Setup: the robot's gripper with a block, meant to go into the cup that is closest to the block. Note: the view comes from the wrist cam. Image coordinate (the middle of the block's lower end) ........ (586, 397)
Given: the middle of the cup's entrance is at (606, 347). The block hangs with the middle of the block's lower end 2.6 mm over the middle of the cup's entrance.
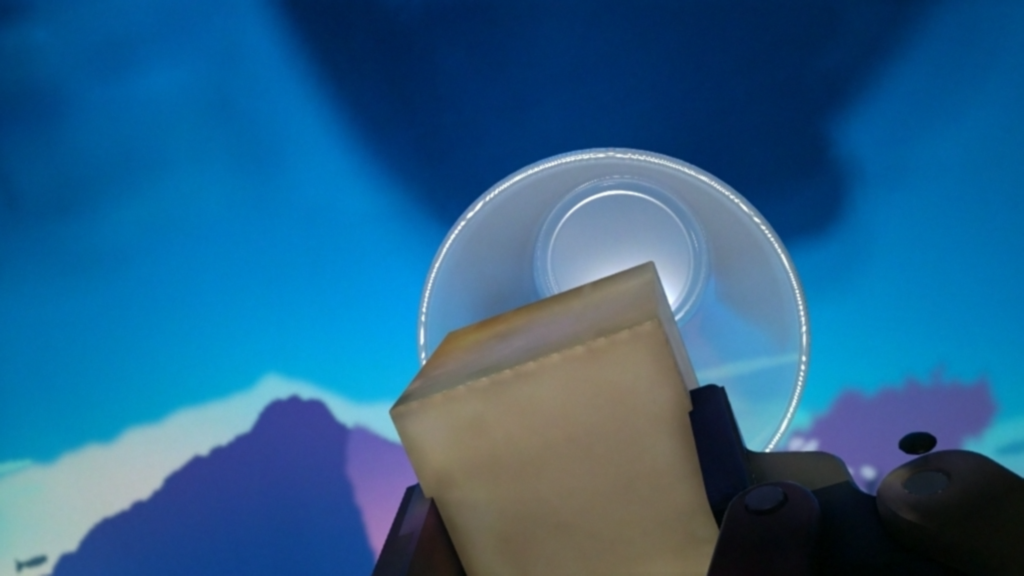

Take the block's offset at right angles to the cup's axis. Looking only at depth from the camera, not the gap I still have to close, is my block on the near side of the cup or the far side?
It's on the far side.

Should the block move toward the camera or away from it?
toward

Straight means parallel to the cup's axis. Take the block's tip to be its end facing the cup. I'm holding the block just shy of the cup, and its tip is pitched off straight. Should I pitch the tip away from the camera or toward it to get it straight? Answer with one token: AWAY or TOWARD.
AWAY

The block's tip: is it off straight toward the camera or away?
Toward, by 2°.

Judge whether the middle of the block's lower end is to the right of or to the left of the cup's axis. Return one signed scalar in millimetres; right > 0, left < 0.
-2.5

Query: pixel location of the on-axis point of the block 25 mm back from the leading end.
(579, 439)

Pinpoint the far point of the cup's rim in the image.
(575, 518)

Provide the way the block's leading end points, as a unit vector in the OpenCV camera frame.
[0.14, -0.22, 0.96]

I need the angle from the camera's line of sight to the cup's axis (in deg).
15°

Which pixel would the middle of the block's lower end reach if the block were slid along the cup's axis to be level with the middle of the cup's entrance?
(587, 393)

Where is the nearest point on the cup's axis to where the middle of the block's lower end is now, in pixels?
(606, 350)
